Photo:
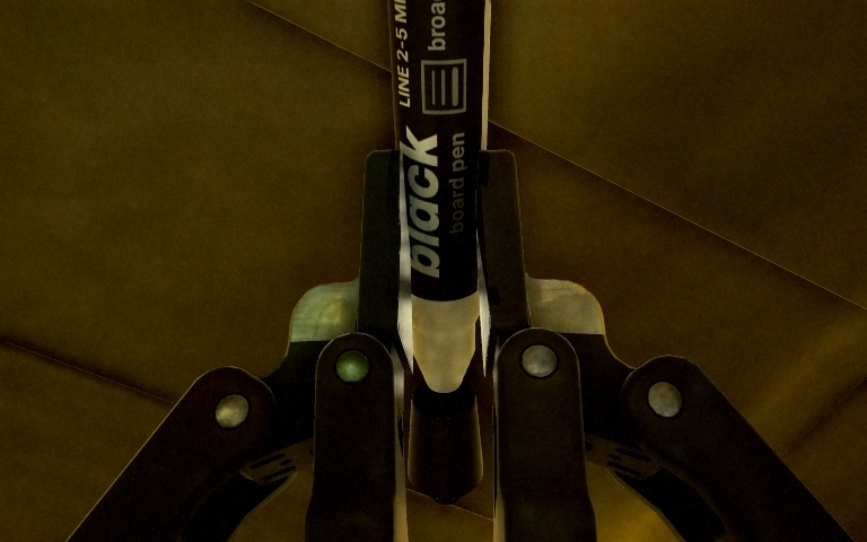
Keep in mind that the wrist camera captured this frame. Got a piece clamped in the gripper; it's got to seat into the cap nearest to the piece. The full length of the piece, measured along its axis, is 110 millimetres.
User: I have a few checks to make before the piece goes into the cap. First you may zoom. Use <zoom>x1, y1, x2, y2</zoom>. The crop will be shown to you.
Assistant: <zoom>350, 230, 660, 540</zoom>
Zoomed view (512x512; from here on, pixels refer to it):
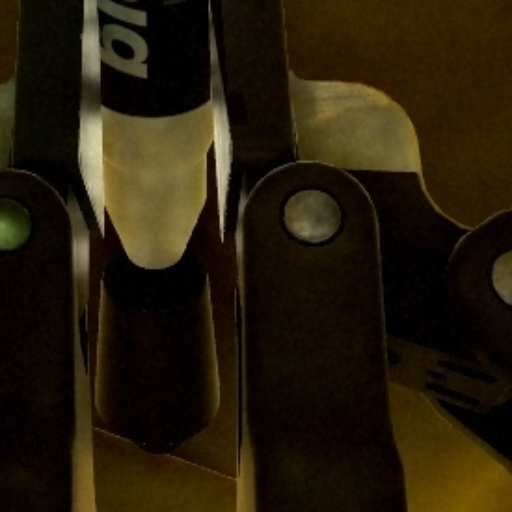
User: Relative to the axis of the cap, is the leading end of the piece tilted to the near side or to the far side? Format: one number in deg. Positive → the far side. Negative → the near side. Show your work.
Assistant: If it were straight, the piece would be seen about 52° from end-on
It's seen about 50° from end-on
Its back end leans 52 - 50 = 2° to the near side, so its leading end points to the far side
Answer: +2
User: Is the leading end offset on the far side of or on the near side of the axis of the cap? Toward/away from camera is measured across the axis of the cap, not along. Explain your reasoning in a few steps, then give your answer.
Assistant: Leading end at (154, 250), cap at (154, 278)
Gap along the axis ≈ 3.1 mm
Pushed straight in, it lands at (155, 267)
Its miss has a component of 10.7 px to the far side
Scale that way ≈ 4.49 px/mm
Offset = 10.7 / 4.49 = 2.4 mm
Answer: far side
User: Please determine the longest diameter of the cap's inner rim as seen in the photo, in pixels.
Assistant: 102 px
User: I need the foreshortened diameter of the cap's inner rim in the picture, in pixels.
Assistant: 66 px
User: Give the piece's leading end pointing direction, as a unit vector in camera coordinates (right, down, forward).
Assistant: [0.02, 0.86, 0.52]
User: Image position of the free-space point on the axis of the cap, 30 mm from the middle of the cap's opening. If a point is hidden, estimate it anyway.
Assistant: (150, 98)
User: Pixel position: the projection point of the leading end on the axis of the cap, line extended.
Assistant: (154, 261)
